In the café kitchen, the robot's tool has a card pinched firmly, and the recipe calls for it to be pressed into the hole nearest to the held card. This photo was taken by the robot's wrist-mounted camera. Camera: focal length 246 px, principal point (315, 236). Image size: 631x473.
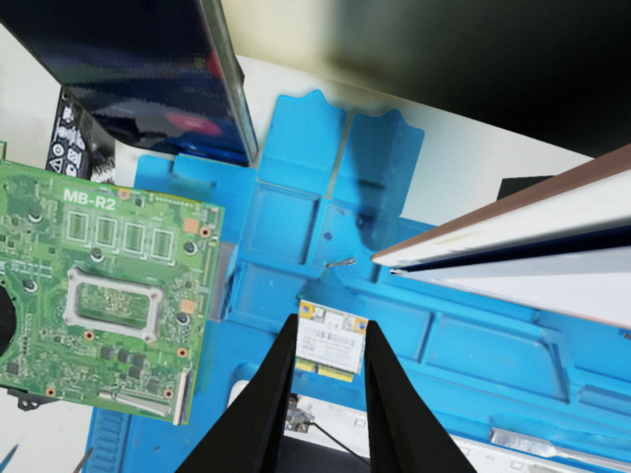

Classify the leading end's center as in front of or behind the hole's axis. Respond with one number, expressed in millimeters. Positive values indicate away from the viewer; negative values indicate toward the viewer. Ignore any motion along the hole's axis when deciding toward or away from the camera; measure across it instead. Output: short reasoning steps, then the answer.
Leading end at (329, 339), hole at (330, 312)
Gap along the axis ≈ 27.0 mm
Pushed straight in, it lands at (329, 315)
Its miss has a component of 3.4 px away from the viewer
Scale that way ≈ 1.74 px/mm
Offset = 3.4 / 1.74 = 2.0 mm
So: 2.0

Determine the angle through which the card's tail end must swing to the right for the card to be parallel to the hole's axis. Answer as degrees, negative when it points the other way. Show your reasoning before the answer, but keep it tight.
Leading end at (329, 339)
10 mm back along its center line: (329, 349)
If it were straight, that would be at (329, 351)
The difference has a component of 0.2 px to the right
At about 2.44 px/mm, that's 0.2 / 2.44 = 0.1 mm
Its tail end leans asin(0.1 / 10) = 1° that way, so its leading end points to the left
So: -1

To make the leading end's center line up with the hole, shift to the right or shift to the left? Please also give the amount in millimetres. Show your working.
Leading end at (329, 339), hole at (330, 312)
Gap along the axis ≈ 27.0 mm
Pushed straight in, it lands at (329, 315)
Its miss has a component of 1.7 px to the left
Scale that way ≈ 1.79 px/mm
Offset = 1.7 / 1.79 = 0.9 mm
So: Right, 0.9 mm
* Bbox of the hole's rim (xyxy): [231, 261, 434, 363]
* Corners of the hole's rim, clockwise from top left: (243, 261), (434, 312), (418, 363), (231, 312)
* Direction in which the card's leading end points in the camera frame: [0.05, 0.02, 1.00]
